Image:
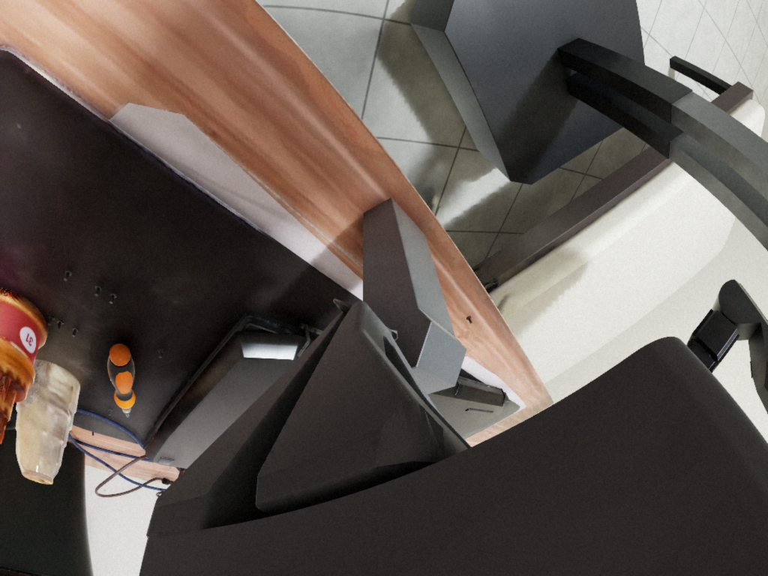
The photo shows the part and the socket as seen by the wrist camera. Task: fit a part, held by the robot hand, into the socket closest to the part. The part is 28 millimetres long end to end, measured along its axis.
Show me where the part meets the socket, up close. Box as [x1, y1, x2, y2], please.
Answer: [320, 280, 430, 390]
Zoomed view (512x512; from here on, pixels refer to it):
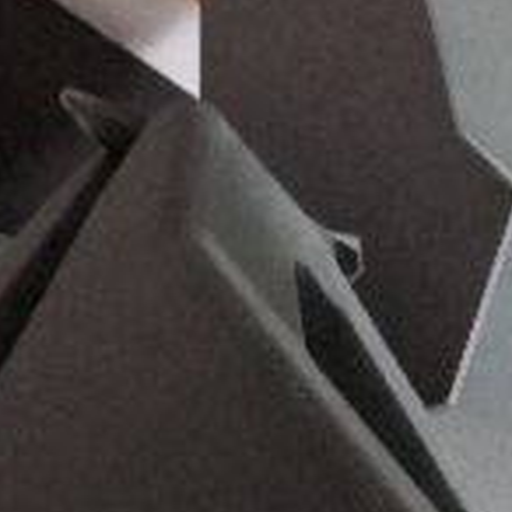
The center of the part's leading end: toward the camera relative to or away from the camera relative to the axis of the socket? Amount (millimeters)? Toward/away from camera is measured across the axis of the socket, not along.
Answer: toward, 2 mm
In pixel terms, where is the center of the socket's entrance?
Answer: (332, 263)
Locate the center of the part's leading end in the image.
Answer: (311, 255)
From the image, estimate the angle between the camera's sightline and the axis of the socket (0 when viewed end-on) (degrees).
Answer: 39°
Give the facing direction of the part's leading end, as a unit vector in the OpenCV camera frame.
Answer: [0.54, 0.45, 0.71]
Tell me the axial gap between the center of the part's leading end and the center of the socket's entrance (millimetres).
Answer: 6 mm
